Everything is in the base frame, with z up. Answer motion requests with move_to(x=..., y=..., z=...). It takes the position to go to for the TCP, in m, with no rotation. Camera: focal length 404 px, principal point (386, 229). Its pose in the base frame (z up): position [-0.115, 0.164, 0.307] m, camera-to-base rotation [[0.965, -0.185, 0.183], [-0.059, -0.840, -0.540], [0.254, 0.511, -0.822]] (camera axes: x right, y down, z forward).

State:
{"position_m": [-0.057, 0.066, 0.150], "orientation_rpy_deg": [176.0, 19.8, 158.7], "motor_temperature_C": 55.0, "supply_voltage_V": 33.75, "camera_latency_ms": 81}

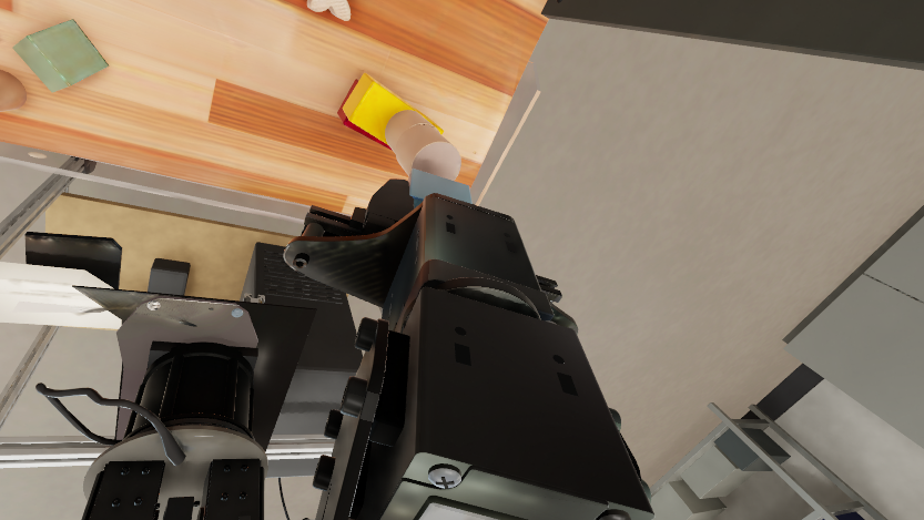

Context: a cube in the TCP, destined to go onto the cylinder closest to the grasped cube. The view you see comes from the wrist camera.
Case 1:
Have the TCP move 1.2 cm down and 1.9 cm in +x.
move_to(x=-0.038, y=0.066, z=0.138)

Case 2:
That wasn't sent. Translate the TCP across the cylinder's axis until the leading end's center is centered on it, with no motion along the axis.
move_to(x=-0.045, y=0.073, z=0.150)
